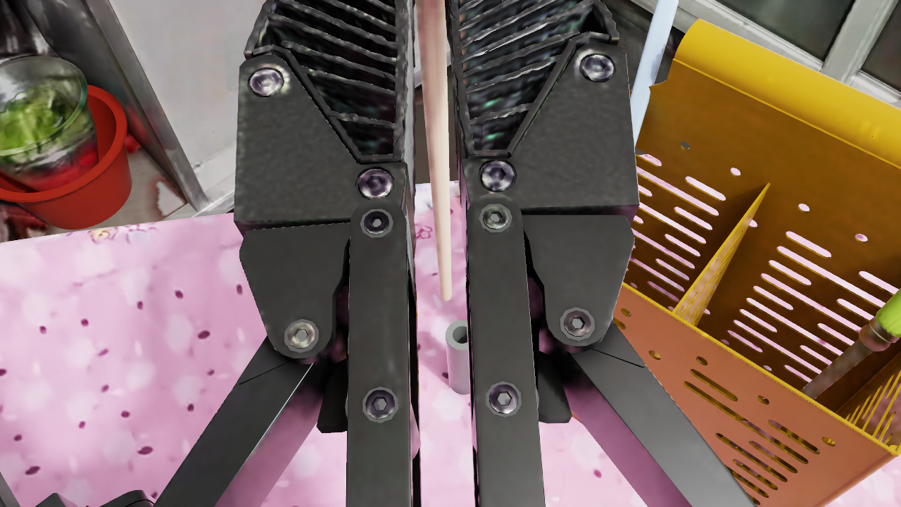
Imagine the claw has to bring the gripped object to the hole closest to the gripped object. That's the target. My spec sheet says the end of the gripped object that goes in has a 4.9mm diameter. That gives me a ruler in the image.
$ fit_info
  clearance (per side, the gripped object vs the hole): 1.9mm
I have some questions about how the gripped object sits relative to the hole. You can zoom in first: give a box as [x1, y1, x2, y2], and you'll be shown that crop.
[380, 240, 510, 370]
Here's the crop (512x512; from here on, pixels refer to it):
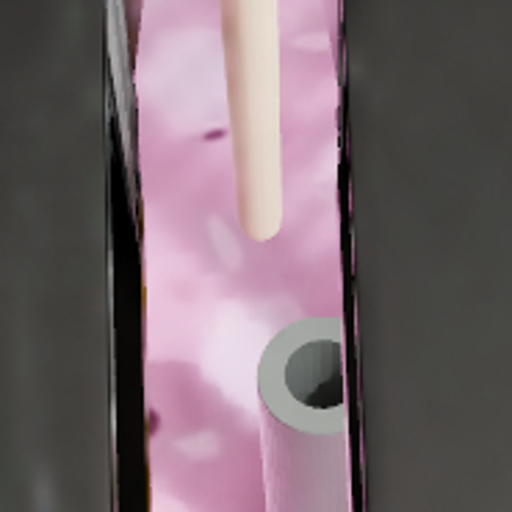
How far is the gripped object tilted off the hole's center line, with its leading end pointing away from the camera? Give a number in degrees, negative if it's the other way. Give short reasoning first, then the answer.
Leading end at (260, 225)
30 mm back along its center line: (253, 99)
If it were straight, that would be at (248, 69)
The difference has a component of 28.4 px toward the camera
At about 8.79 px/mm, that's 28.4 / 8.79 = 3.2 mm
Its rear end leans asin(3.2 / 30) = 6° that way, so its leading end points away from the camera
Answer: 6
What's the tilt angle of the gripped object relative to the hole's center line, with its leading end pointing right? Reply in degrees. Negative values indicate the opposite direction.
-1
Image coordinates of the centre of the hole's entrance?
(322, 374)
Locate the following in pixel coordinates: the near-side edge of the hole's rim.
(324, 408)
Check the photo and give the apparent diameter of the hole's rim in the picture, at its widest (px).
77 px
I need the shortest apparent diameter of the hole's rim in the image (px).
69 px
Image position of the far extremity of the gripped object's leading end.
(259, 205)
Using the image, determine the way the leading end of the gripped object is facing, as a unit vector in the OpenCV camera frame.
[0.02, 0.45, 0.89]
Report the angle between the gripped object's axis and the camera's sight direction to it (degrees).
24°
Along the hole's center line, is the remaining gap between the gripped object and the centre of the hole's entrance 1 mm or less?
No
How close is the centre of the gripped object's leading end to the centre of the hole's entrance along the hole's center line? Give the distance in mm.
31.0 mm
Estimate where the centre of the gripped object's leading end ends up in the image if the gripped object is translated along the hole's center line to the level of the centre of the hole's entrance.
(269, 361)
